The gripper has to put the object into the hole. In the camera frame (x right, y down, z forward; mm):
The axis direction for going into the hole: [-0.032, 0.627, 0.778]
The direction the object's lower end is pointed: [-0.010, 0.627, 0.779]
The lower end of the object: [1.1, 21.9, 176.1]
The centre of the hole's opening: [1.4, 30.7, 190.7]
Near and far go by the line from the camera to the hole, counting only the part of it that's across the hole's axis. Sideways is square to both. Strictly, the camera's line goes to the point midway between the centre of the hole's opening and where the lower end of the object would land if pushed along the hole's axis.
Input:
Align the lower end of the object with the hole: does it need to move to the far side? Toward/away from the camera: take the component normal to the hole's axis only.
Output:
yes
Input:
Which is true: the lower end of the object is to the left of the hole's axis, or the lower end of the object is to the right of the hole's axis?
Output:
left
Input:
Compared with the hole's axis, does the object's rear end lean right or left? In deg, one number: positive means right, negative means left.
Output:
-1
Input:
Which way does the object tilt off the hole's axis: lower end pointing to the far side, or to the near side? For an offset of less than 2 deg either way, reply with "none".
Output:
none
